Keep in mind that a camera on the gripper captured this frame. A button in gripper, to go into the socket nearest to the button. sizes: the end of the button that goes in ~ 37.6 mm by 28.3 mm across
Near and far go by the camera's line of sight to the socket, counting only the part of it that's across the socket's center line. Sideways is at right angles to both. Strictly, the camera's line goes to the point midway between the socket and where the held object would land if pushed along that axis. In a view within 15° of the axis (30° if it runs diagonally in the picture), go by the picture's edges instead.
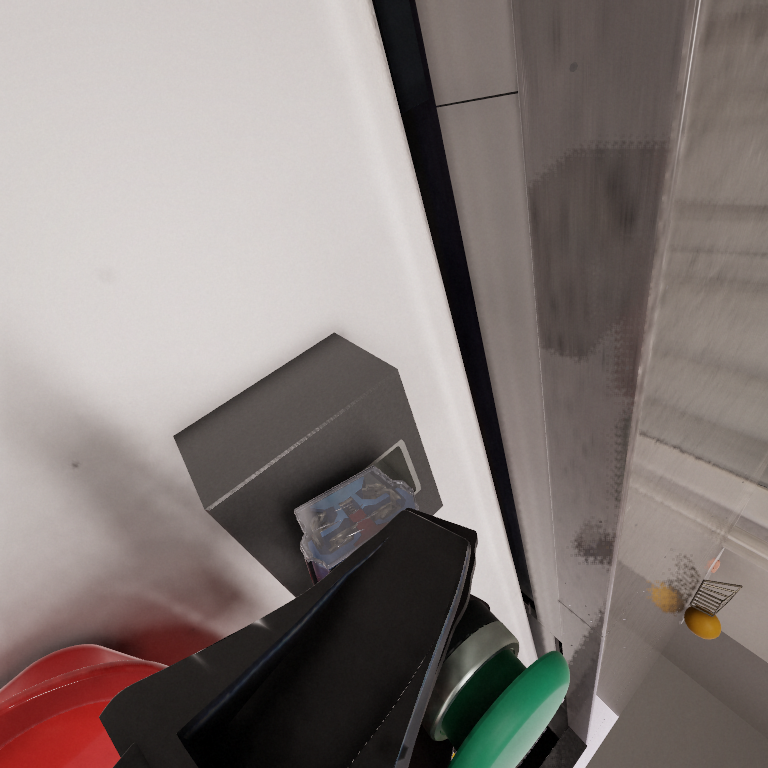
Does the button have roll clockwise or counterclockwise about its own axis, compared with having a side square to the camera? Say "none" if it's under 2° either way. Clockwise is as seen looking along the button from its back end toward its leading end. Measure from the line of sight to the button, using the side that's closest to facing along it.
clockwise

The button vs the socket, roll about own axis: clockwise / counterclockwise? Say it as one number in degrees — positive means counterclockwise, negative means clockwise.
-13

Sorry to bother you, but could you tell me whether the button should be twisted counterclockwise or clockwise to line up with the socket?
Counterclockwise

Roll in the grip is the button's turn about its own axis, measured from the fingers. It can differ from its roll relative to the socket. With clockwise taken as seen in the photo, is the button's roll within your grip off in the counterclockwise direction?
No

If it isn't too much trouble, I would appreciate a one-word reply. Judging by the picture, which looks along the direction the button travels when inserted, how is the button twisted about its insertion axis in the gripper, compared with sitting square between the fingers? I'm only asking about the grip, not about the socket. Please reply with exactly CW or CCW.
CW

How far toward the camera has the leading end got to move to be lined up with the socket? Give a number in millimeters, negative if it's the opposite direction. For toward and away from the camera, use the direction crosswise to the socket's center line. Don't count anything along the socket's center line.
-14.9

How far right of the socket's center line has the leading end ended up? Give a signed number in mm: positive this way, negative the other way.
-10.8

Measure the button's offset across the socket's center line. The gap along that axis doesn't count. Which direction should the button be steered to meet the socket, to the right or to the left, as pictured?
It should be steered to the right.

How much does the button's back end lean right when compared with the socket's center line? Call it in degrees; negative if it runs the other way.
-1

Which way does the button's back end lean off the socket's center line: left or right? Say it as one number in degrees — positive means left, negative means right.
1

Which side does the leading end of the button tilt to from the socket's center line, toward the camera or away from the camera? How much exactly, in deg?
0°
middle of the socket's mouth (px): x=370, y=500
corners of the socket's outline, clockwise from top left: x=313, y=514, x=399, y=444, x=417, y=489, x=343, y=555
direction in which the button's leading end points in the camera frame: [-0.57, -0.39, 0.72]
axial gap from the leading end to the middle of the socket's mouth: 6.7 mm
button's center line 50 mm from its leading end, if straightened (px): x=443, y=637
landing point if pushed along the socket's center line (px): x=332, y=502
